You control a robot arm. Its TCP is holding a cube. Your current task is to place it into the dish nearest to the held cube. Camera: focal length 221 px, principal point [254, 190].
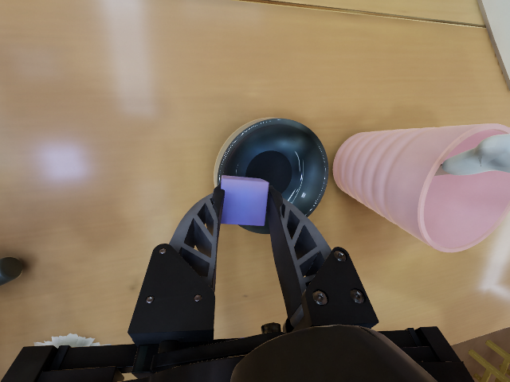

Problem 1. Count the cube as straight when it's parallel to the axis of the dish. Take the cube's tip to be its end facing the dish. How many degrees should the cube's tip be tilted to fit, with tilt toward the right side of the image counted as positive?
-5°

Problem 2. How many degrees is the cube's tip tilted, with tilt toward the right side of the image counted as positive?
5°

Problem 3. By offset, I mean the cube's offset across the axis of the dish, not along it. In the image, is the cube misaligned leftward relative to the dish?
Yes

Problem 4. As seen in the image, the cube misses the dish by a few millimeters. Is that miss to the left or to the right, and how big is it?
To the left, 31.4 mm

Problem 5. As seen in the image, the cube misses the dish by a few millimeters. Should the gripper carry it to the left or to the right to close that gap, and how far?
To the right, 31.4 mm

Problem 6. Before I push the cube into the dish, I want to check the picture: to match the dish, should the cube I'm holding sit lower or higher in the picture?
higher

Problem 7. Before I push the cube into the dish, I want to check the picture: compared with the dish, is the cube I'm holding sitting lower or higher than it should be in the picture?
lower

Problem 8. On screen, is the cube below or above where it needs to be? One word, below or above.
below

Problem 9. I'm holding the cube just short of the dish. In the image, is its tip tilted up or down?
Down

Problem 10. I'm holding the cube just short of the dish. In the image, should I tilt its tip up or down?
Up

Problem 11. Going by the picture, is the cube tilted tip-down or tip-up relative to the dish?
tip-down
